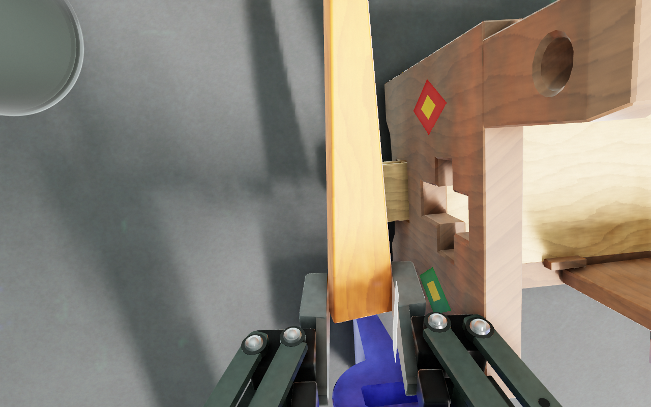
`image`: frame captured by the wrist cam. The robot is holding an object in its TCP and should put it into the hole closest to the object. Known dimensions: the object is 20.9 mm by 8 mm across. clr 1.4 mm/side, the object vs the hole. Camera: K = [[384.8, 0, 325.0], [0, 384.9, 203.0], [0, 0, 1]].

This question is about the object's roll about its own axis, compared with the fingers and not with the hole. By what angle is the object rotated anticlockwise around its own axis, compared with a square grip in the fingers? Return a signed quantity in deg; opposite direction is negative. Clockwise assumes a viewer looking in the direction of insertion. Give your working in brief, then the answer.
Across its leading end, its midline runs from (331, 318) to (391, 304)
Square in the fingers, that would run from (330, 312) to (393, 310)
So it's rolled about 15° anticlockwise
So: +15
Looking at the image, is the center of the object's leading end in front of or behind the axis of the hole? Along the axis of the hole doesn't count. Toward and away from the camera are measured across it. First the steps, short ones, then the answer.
Leading end at (361, 311), hole at (398, 392)
Gap along the axis ≈ 26.8 mm
Pushed straight in, it lands at (365, 384)
Its miss has a component of 7.1 px away from the viewer
Scale that way ≈ 1.92 px/mm
Offset = 7.1 / 1.92 = 3.7 mm
So: behind
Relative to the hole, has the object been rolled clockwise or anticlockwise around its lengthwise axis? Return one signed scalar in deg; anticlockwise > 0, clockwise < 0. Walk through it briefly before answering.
Across its leading end, its midline runs from (331, 318) to (391, 304)
Matched to the hole, that would run from (330, 315) to (392, 307)
So it's rolled about 8° anticlockwise
So: +8
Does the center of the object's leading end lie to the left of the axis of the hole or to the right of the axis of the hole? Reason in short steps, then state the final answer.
Leading end at (361, 311), hole at (398, 392)
Gap along the axis ≈ 26.8 mm
Pushed straight in, it lands at (365, 384)
Its miss has a component of 33.0 px to the left
Scale that way ≈ 3.01 px/mm
Offset = 33.0 / 3.01 = 11.0 mm
So: left
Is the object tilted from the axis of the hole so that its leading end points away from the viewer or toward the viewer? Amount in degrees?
away, 12°
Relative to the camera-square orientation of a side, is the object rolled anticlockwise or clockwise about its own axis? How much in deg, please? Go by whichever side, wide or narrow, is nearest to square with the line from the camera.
anticlockwise, 16°
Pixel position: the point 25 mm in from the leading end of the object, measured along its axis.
(357, 244)
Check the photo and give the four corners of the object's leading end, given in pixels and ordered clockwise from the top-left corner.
(328, 310), (386, 298), (396, 312), (334, 325)
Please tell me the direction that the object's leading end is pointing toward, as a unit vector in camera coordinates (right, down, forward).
[0.08, 0.93, 0.37]
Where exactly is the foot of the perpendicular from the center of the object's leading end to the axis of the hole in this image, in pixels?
(396, 316)
